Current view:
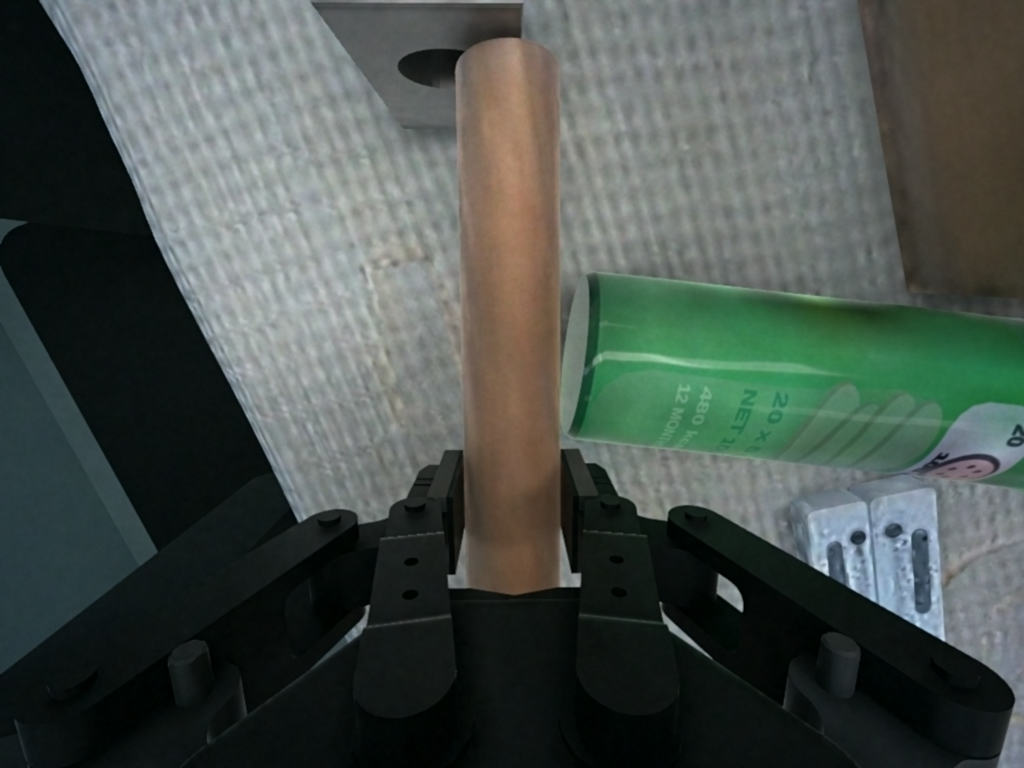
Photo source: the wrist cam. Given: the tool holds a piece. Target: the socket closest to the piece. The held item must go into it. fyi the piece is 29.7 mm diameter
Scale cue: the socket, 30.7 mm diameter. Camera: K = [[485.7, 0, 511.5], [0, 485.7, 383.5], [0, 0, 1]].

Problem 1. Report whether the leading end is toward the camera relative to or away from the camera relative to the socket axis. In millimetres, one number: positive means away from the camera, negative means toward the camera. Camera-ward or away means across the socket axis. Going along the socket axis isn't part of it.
-13
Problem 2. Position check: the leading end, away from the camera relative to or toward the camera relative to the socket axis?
toward
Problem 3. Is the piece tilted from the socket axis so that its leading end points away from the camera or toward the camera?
away
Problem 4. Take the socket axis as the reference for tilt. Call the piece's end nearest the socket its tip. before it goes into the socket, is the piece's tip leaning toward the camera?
no
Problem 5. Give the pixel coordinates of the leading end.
(507, 65)
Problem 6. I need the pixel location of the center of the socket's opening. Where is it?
(448, 70)
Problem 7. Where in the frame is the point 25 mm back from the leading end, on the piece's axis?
(508, 156)
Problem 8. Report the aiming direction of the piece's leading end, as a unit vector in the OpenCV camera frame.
[-0.01, -1.00, -0.10]
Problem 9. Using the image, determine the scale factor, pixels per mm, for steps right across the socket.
3.2
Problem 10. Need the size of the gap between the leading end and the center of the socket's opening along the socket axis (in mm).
3 mm
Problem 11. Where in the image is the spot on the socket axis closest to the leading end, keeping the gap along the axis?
(448, 82)
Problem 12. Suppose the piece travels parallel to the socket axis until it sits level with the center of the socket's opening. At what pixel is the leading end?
(507, 53)
